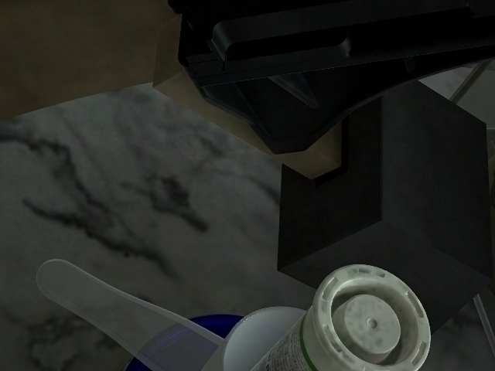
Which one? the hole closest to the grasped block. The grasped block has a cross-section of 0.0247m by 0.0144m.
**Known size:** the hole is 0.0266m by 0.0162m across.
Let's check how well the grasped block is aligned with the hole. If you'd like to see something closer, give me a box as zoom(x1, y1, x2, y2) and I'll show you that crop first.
zoom(190, 10, 470, 290)
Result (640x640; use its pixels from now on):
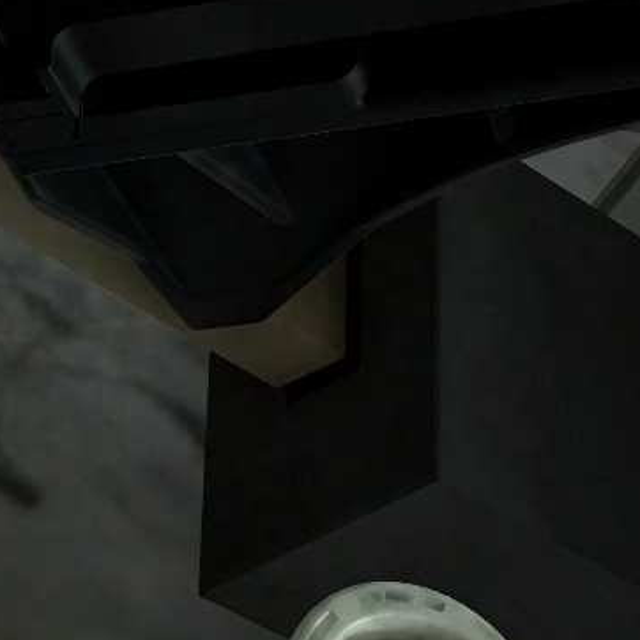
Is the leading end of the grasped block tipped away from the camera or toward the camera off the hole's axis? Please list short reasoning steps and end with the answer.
If it were straight, the grasped block would be seen about 55° from end-on
It's seen about 53° from end-on
Its back end leans 55 - 53 = 2° toward the camera, so its leading end points away from the camera
Final answer: away
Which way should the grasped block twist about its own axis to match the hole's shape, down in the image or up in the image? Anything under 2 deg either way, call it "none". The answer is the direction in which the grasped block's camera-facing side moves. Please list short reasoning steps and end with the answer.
Across its leading end, its midline runs from (311, 374) to (315, 240)
Matched to the hole, that would run from (312, 373) to (314, 240)
So it's rolled about 1° down in the image
Final answer: none
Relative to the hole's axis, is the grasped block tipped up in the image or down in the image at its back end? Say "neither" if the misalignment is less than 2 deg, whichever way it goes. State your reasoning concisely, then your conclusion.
Leading end at (313, 306)
10 mm back along its center line: (268, 279)
If it were straight, that would be at (266, 280)
The difference has a component of 1.6 px up in the image
At about 6.53 px/mm, that's 1.6 / 6.53 = 0.2 mm
Its back end leans asin(0.2 / 10) = 1° that way, so its leading end points down in the image
Final answer: neither
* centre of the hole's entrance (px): (324, 315)
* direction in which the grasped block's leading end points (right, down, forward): [0.71, 0.40, 0.58]
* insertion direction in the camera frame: [0.74, 0.39, 0.54]
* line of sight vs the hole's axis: 55 deg
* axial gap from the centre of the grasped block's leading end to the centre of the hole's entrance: 1.5 mm
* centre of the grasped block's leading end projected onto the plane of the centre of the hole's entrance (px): (319, 310)
